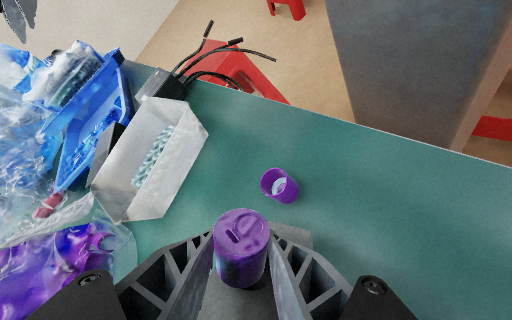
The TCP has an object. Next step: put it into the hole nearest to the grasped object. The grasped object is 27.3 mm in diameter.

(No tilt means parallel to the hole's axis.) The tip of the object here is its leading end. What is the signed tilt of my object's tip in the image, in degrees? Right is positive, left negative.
-9°

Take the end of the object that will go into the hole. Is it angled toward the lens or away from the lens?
Away from the lens

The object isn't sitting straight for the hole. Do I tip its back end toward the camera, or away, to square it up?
Away

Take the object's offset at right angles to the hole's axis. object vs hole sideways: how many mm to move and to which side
6.6 mm, right
